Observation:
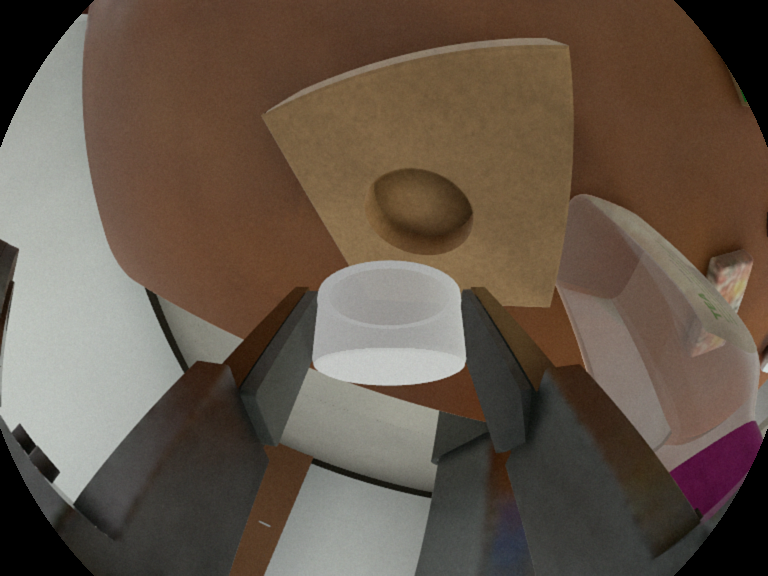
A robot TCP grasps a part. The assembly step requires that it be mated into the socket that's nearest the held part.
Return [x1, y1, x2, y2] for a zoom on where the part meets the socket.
[200, 90, 580, 470]
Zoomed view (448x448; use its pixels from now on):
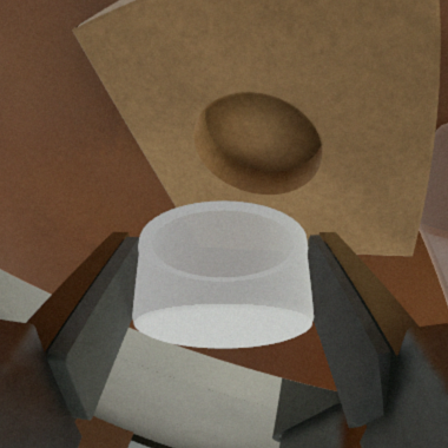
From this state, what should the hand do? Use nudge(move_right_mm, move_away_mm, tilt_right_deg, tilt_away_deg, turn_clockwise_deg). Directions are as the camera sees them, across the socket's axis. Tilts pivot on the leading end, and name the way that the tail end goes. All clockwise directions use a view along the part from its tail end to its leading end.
nudge(0.1, -0.1, -16, -2, 0)
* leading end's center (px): [223, 250]
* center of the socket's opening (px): [256, 149]
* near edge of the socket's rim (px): [273, 96]
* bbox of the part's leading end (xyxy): [139, 201, 306, 281]
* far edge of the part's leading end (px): [212, 281]
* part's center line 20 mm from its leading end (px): [223, 331]
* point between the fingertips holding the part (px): [223, 263]
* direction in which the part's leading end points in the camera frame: [0.01, -0.86, 0.50]
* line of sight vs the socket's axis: 41°
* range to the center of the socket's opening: 10.5 cm
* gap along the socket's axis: 38.1 mm
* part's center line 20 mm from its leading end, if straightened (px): [197, 326]
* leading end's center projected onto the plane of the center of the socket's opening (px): [255, 149]
